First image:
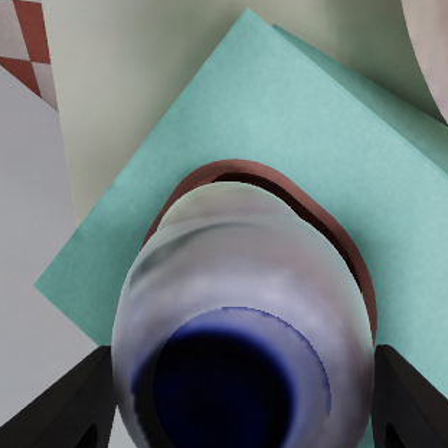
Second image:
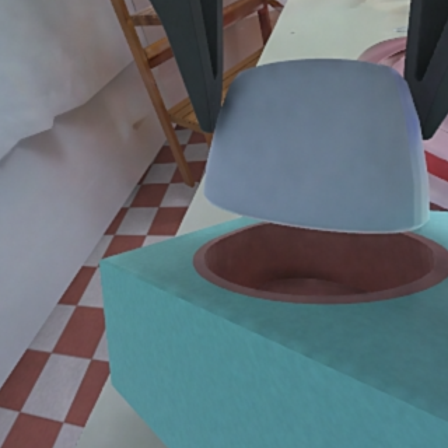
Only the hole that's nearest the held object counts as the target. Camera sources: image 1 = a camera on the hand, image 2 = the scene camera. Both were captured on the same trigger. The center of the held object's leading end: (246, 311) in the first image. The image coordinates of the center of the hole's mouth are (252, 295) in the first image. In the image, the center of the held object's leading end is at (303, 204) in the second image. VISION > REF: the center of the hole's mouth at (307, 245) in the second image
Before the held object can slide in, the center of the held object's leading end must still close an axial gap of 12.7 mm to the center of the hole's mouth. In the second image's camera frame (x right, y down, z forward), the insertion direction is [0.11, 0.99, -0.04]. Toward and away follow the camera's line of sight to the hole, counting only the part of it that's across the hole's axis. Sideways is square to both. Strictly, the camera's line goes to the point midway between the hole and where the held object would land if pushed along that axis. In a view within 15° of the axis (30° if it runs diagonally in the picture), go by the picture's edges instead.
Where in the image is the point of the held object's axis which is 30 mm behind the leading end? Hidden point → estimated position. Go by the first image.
(244, 362)
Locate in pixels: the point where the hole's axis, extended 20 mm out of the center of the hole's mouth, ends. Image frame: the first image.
(238, 320)
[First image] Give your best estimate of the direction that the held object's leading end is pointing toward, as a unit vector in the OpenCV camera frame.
[0.01, -0.11, 0.99]
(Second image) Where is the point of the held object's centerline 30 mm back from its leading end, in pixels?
(309, 107)
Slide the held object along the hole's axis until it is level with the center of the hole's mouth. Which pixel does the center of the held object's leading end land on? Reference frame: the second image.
(309, 245)
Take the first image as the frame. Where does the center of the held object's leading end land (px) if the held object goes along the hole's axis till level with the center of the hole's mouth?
(254, 296)
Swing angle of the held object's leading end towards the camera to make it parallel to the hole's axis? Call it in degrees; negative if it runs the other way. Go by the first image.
5
